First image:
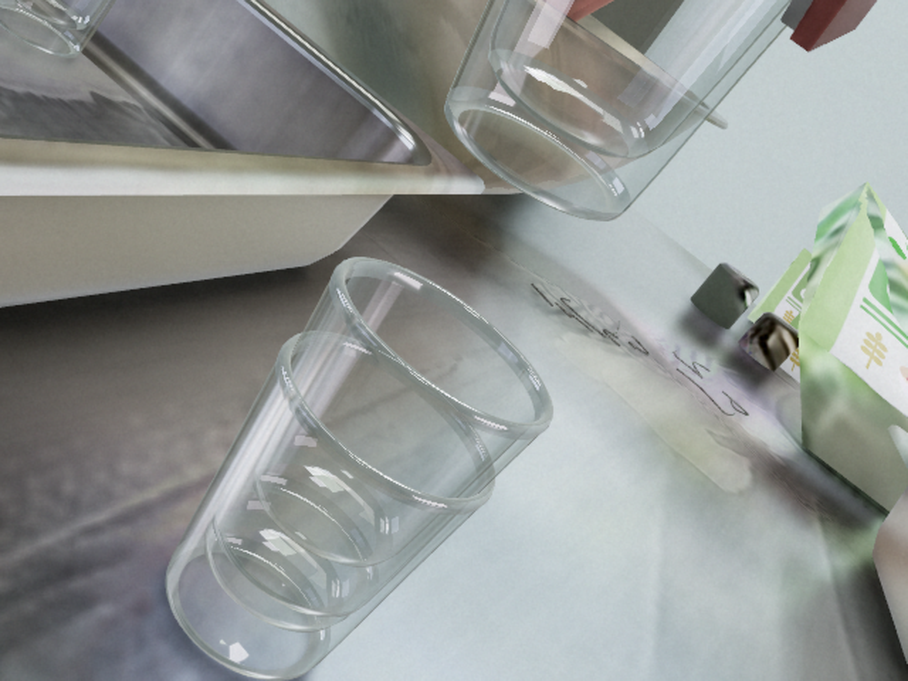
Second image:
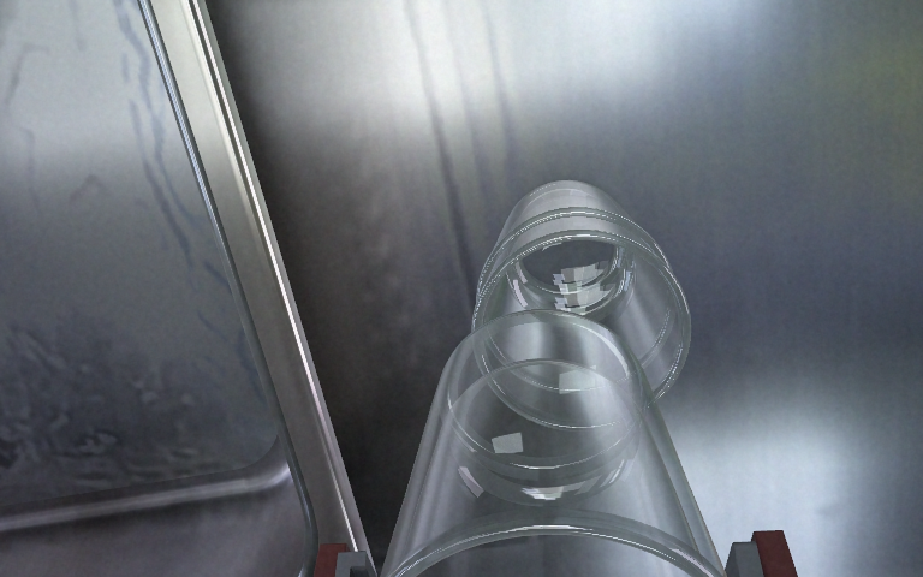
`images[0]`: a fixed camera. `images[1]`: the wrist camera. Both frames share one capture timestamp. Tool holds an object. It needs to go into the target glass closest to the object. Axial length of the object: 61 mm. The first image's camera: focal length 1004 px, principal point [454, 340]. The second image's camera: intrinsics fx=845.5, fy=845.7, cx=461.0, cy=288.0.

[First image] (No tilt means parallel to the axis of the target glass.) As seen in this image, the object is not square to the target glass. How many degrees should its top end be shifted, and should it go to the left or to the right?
4 degrees, to the right

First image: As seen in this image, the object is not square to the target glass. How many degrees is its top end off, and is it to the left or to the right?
4 degrees, to the left

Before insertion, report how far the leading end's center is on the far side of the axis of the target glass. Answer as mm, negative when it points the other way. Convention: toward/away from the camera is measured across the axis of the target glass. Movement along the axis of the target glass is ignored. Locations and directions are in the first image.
8

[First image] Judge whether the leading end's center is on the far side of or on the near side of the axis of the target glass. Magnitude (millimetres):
8 mm to the far side

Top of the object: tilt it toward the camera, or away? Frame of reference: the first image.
Away

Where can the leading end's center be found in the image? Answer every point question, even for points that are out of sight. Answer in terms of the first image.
[532, 161]

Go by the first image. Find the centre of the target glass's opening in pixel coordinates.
[449, 337]

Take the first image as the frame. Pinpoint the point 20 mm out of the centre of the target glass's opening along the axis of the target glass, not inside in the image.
[508, 258]

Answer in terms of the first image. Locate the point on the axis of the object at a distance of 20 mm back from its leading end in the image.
[589, 70]

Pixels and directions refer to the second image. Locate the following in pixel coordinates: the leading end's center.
[541, 392]

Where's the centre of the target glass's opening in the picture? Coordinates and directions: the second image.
[580, 336]

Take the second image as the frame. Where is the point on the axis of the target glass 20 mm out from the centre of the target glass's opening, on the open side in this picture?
[586, 373]

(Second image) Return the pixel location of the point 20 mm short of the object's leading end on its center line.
[544, 461]

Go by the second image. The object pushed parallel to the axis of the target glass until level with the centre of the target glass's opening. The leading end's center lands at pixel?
[539, 321]

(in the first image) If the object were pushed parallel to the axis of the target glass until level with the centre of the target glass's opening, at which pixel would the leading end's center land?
[426, 306]

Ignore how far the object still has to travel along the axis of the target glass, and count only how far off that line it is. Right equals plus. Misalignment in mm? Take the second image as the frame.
-9 mm

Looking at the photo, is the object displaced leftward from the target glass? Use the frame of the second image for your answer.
Yes
